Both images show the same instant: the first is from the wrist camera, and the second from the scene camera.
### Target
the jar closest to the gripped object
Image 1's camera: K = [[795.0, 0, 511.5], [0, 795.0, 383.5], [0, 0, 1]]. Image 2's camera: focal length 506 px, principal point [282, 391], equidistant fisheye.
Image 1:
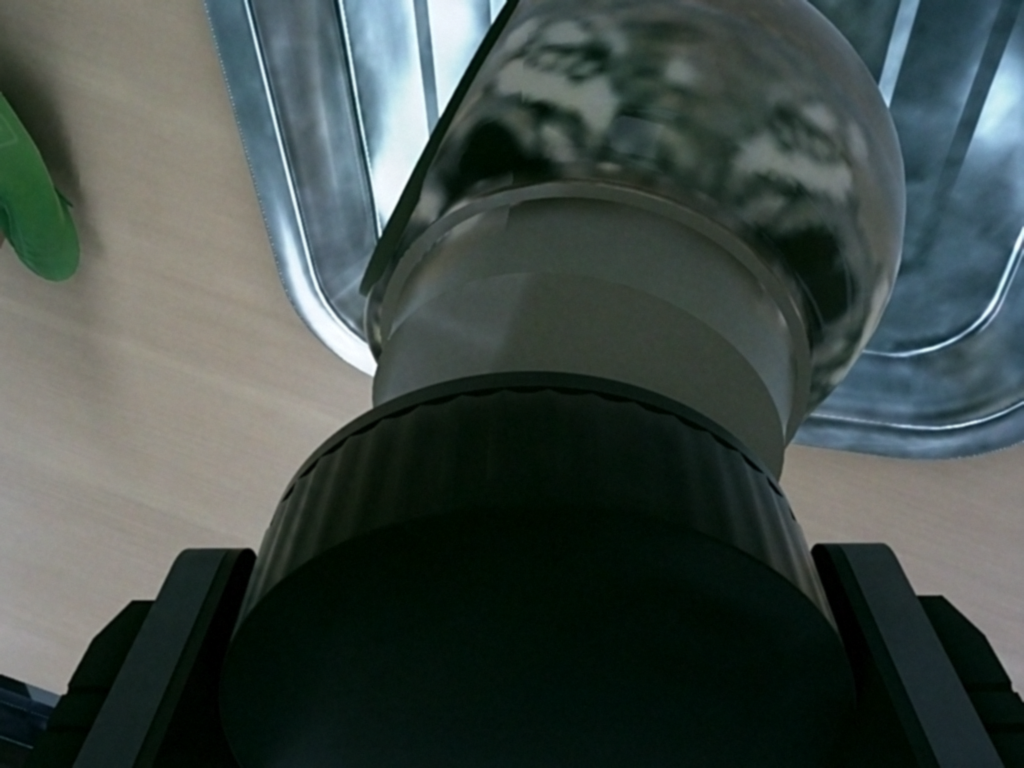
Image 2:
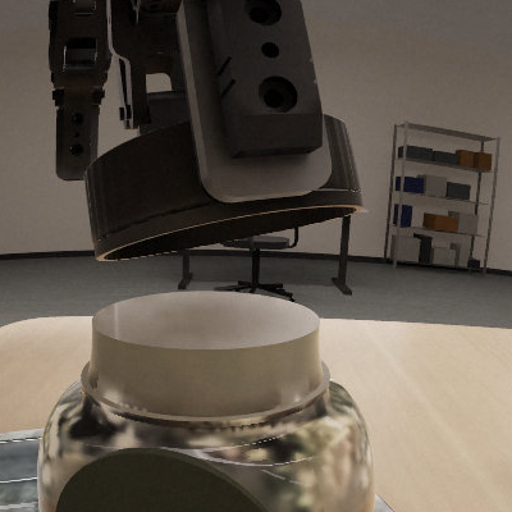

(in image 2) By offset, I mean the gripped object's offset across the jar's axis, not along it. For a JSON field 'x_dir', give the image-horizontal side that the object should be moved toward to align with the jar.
left
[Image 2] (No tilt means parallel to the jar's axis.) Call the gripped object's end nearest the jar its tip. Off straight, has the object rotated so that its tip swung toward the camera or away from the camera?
Toward the camera
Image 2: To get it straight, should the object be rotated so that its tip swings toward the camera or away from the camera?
Away from the camera
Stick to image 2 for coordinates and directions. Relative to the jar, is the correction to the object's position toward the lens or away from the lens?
Toward the lens
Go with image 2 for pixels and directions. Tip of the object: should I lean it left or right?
Left.
